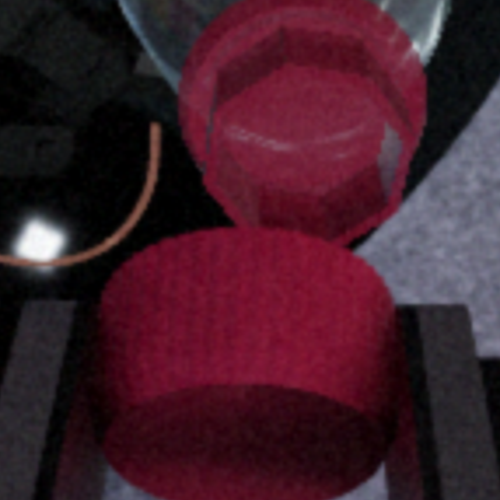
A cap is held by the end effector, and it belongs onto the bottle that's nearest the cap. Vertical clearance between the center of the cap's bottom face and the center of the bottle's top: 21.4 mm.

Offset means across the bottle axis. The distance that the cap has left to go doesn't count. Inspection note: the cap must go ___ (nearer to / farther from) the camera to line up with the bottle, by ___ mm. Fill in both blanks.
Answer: Nearer to, 6.7 mm

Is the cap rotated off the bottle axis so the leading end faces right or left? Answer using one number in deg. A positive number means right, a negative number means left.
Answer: 1

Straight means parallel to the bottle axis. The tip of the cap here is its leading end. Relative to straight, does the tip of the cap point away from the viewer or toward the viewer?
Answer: toward

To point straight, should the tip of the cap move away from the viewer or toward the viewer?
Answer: away
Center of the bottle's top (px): [308, 163]
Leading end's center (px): [247, 316]
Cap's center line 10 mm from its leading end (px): [245, 400]
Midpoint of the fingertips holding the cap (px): [244, 413]
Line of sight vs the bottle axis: 27 deg
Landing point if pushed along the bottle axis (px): [248, 216]
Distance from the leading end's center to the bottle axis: 9.8 mm
